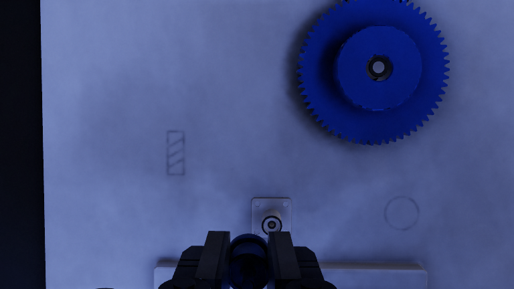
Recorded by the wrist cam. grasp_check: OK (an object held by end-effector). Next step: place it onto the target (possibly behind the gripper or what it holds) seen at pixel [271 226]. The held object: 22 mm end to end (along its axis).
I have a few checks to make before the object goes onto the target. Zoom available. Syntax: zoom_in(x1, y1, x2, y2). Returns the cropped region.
zoom_in(190, 179, 300, 289)
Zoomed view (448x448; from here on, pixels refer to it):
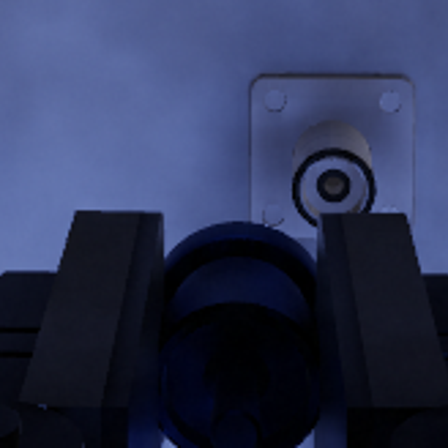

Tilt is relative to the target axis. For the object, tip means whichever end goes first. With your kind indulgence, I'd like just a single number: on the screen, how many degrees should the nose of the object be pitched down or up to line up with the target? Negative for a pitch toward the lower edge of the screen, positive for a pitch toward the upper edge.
-8°

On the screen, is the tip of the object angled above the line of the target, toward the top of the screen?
Yes

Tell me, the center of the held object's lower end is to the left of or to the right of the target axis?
Left

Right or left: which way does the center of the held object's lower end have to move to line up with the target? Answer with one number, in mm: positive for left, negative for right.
-8.3

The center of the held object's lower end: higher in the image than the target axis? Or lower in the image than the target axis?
Lower

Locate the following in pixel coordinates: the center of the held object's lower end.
x=239, y=302

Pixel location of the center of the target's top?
x=334, y=190

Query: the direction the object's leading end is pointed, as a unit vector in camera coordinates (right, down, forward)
[0.00, -0.21, 0.98]

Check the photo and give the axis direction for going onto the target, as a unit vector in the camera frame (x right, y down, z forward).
[0.02, -0.06, 1.00]

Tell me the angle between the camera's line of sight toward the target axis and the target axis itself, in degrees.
13°

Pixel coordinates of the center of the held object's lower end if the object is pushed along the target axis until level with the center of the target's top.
x=250, y=206

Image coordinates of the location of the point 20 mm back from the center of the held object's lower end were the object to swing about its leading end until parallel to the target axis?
x=230, y=380
